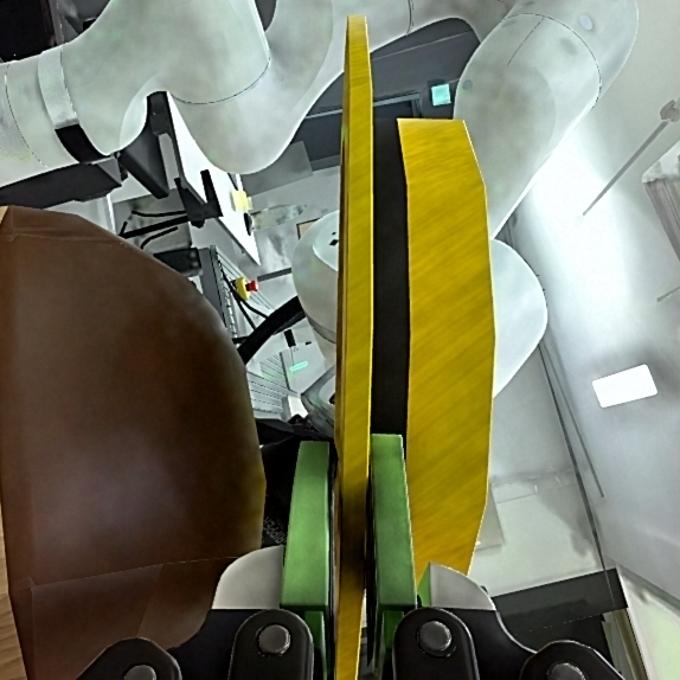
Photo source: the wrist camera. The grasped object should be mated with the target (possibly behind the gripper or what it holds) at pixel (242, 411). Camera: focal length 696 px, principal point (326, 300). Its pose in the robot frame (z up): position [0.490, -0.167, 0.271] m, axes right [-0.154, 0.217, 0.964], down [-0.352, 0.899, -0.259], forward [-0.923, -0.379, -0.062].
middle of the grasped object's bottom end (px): (338, 350)
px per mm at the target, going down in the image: 3.3
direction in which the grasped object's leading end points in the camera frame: [-1.00, -0.02, 0.01]
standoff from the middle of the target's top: 32.7 mm
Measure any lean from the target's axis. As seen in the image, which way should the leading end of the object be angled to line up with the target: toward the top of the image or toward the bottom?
bottom
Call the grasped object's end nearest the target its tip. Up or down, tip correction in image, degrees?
Down 16°
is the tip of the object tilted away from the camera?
no
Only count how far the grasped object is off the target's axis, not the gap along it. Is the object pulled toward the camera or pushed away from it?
pushed
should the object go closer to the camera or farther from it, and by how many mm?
closer to the camera, 14.7 mm
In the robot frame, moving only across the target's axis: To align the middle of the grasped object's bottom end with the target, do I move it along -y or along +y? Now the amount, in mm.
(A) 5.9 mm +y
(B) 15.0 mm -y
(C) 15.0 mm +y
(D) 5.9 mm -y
C
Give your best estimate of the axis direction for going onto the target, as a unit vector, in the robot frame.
[0.00, 0.00, -1.00]
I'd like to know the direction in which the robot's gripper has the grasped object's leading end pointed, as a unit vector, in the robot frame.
[0.16, -0.24, -0.96]
